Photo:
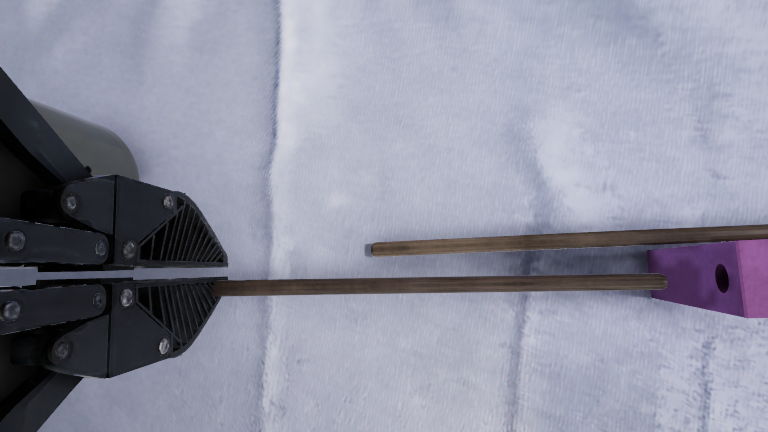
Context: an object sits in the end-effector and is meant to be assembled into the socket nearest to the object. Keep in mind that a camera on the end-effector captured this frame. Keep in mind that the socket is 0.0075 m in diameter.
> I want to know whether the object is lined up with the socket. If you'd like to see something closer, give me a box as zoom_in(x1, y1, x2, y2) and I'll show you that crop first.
zoom_in(528, 140, 768, 380)
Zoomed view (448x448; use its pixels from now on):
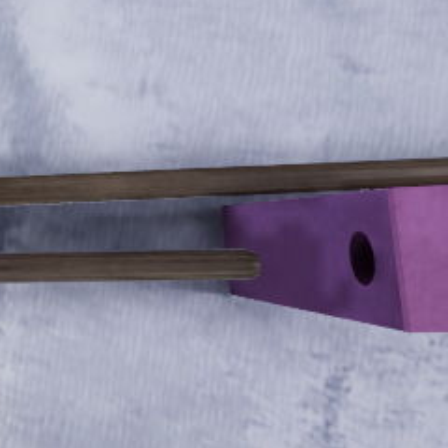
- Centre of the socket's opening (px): (361, 258)
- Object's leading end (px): (257, 263)
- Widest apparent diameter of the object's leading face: 31 px
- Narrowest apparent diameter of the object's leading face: 6 px
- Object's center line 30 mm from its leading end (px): (43, 267)
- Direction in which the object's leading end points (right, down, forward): [0.94, -0.06, -0.34]
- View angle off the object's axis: 79.6°
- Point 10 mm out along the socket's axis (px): (281, 260)
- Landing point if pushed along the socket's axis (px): (342, 261)
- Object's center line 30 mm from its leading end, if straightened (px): (45, 270)
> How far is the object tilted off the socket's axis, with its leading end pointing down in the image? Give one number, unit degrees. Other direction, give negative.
+1.1
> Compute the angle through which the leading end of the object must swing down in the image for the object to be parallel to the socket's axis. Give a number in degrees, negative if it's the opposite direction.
-1.1
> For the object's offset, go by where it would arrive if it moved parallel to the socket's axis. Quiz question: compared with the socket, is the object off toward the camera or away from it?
Away from it
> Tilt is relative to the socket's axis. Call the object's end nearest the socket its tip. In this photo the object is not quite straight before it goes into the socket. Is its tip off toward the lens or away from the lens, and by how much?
Toward the lens, 6.2°
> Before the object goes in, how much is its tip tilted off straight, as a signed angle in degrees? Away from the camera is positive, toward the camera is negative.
-6.2°
